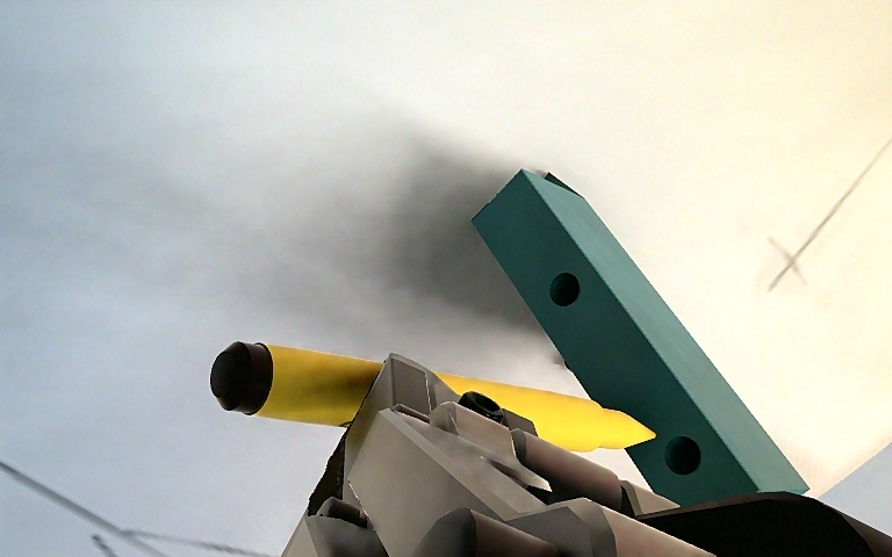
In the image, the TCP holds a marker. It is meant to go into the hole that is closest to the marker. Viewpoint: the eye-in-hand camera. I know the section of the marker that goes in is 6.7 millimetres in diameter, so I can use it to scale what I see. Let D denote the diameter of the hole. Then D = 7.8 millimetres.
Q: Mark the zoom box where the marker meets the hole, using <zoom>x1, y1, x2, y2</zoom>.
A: <zoom>540, 337, 760, 557</zoom>
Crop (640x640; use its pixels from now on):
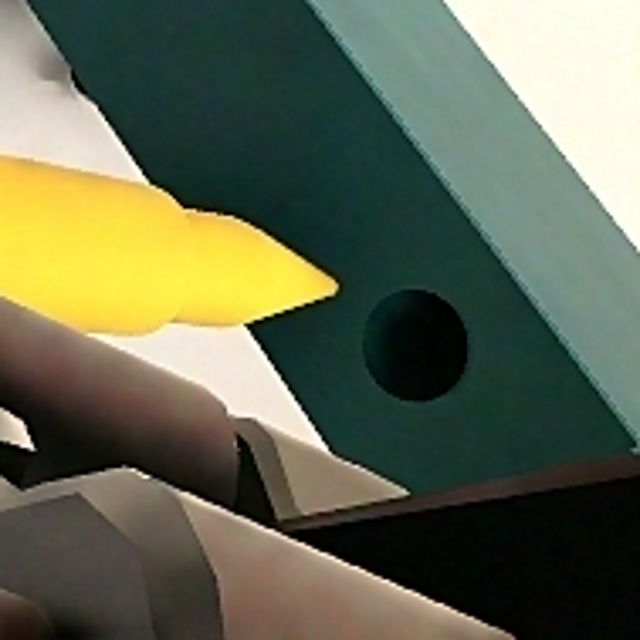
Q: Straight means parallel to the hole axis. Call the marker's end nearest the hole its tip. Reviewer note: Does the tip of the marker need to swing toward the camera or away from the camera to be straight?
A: The tip needs to swing 10.6° away from the camera.
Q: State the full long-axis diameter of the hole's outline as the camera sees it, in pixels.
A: 113 px
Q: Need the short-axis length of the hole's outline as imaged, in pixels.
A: 104 px
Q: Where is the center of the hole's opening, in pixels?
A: (414, 345)
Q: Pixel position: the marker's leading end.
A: (334, 287)
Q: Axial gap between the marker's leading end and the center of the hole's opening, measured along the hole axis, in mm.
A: 2.4 mm
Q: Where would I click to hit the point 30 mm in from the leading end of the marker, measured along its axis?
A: (54, 248)
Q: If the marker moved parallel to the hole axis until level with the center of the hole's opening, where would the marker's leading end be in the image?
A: (348, 288)
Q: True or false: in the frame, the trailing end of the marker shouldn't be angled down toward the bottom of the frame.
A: False
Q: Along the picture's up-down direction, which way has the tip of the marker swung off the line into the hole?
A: Downward
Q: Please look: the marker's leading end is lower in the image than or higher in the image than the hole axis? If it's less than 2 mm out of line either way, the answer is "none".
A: higher
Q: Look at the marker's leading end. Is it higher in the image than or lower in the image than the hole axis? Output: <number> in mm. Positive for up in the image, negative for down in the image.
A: 3.7
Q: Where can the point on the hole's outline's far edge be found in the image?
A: (361, 341)
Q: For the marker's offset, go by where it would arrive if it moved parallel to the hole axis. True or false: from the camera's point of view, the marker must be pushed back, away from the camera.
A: False
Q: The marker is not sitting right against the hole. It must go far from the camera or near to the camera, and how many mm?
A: Near to the camera, by 5.0 mm.
